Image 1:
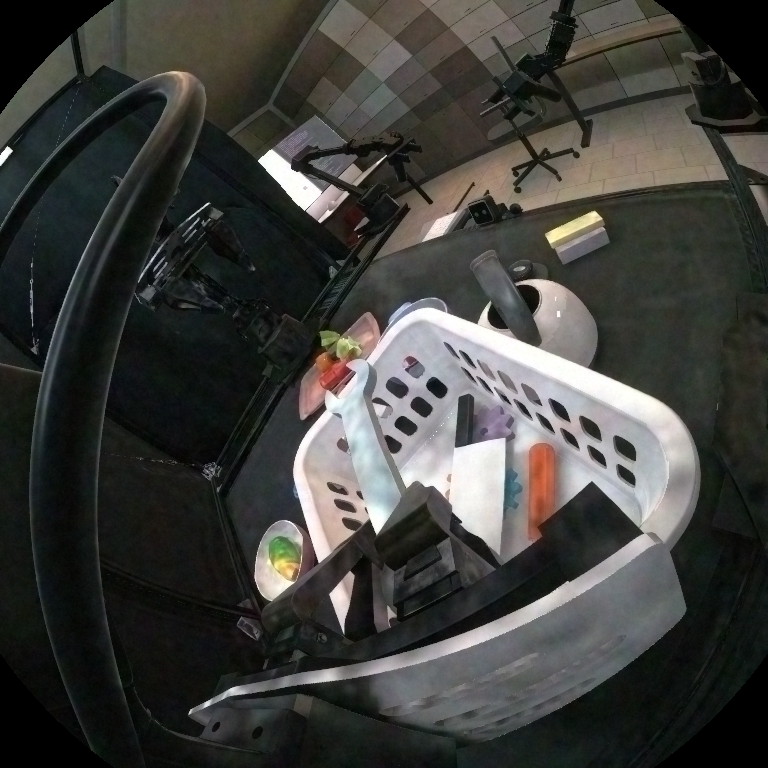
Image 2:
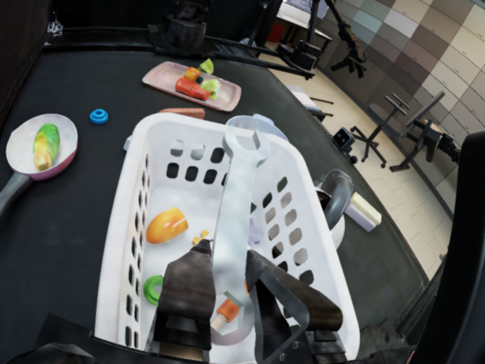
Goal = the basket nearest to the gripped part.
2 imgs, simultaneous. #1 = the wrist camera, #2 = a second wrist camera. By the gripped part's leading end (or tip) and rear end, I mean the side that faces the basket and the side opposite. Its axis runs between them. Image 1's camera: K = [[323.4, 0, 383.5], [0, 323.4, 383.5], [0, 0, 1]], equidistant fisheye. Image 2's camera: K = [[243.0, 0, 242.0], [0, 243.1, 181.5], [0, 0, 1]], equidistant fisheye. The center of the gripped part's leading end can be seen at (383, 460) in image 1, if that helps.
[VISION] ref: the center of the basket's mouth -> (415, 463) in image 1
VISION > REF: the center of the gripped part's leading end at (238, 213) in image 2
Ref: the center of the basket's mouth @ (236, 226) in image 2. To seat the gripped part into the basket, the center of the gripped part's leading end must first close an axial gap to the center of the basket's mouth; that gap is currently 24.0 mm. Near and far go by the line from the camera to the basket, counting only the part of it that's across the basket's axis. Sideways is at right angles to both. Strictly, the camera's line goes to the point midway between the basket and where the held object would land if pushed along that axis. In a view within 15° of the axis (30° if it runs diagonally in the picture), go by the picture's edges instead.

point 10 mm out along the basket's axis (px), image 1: (404, 457)
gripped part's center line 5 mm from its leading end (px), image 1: (377, 457)
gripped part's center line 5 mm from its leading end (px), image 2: (240, 210)
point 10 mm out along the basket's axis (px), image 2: (240, 220)
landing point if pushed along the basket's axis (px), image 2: (228, 229)
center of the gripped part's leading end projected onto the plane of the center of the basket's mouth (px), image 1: (409, 475)

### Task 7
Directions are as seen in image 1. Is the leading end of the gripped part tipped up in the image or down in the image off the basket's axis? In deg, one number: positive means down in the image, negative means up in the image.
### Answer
-1.2

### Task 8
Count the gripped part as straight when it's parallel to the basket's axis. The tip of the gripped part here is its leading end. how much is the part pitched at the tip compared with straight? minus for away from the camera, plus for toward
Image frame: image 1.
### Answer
-3.5°

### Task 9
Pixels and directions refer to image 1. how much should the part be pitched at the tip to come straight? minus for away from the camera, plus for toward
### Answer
+3.5°
